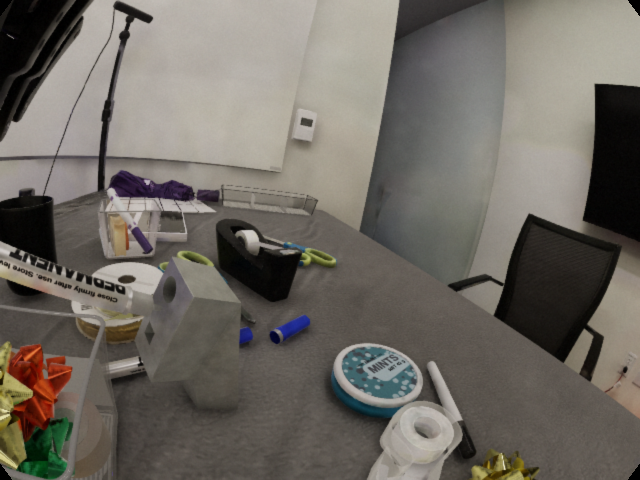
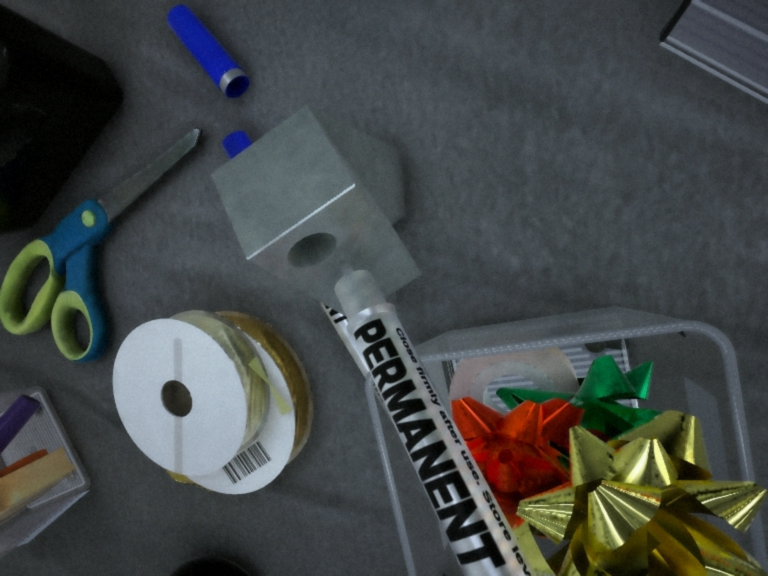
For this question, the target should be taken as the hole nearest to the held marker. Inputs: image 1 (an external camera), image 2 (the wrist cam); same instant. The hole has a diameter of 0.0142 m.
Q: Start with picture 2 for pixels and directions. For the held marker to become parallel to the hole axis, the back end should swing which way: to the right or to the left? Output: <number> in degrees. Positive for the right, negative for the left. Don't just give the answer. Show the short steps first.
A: Leading end at x=342, y=261
50 mm back along its center line: x=421, y=419
If it were straight, that would be at x=427, y=419
The difference has a component of 5.8 px to the left
At about 4.24 px/mm, that's 5.8 / 4.24 = 1.4 mm
Its back end leans asin(1.4 / 50) = 2° that way, so its leading end points to the right
Final answer: 2

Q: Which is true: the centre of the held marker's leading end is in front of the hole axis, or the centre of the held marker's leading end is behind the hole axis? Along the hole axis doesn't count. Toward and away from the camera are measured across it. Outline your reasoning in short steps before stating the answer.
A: Picture 2: leading end at x=342, y=261, hole at x=312, y=250
Picture 1: leading end at x=161, y=308, hole at x=169, y=289
Let g be the gap along the axis, d the offset away from picture 2's camera, and s the offset to the right in picture 2
s ≈ 6.0 mm
In picture 2 it looks 6.4 mm out along the axis: 0.84 g + 0.55 d - 0.02 s = 6.4
In picture 1 it looks 10.5 mm across the axis (down is positive): 0.67 d + 0.75 s = 10.5
Solving: g = 1.9 mm, d = 9.0 mm
Final answer: behind

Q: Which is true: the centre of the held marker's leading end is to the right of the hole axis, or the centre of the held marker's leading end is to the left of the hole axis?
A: right

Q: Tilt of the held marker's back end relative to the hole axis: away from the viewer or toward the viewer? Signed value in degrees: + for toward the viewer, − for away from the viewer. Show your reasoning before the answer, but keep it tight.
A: If it were straight, the held marker would be seen about 60° from end-on
It's seen about 55° from end-on
Its back end leans 60 - 55 = 5° toward the viewer, so its leading end points away from the viewer
Final answer: 5
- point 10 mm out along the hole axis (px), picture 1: x=152, y=286
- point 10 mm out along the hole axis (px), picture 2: x=327, y=279
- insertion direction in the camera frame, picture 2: [-0.45, -0.79, 0.42]
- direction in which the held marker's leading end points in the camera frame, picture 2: [-0.41, -0.76, 0.49]
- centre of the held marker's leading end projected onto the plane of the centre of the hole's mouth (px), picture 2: x=339, y=256
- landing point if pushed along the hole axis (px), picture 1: x=164, y=308

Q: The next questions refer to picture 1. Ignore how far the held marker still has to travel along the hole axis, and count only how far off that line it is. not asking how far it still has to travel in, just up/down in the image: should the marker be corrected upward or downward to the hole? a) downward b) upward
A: b

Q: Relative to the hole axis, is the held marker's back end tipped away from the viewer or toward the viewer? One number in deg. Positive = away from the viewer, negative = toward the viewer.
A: -3

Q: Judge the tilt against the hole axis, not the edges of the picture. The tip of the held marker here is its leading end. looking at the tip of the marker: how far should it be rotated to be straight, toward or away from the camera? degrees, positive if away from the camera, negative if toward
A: -3°
